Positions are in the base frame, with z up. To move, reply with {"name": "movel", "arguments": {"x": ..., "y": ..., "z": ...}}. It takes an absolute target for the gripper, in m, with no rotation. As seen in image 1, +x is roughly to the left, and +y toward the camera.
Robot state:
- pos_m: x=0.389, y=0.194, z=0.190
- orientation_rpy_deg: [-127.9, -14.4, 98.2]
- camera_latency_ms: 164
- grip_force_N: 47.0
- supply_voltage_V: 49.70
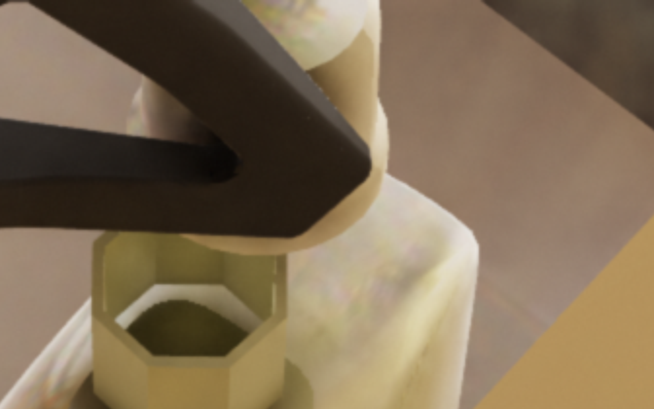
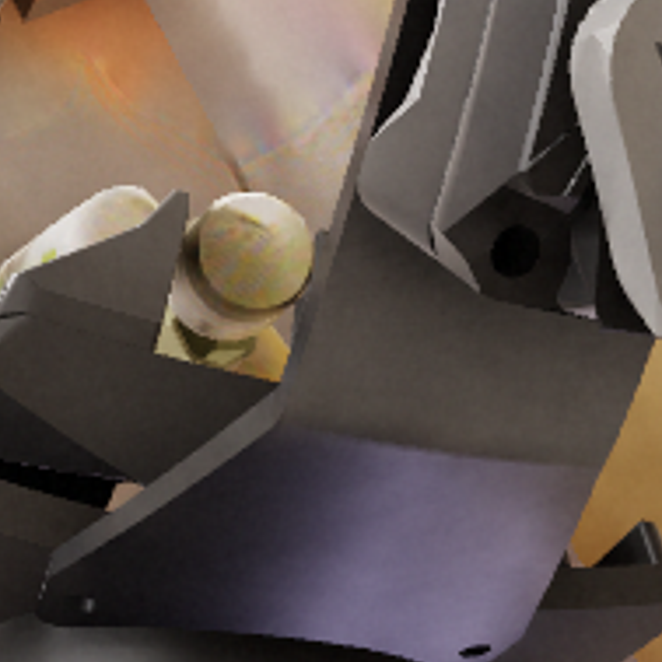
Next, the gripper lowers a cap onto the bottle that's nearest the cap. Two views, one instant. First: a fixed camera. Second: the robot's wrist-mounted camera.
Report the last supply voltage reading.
49.70 V
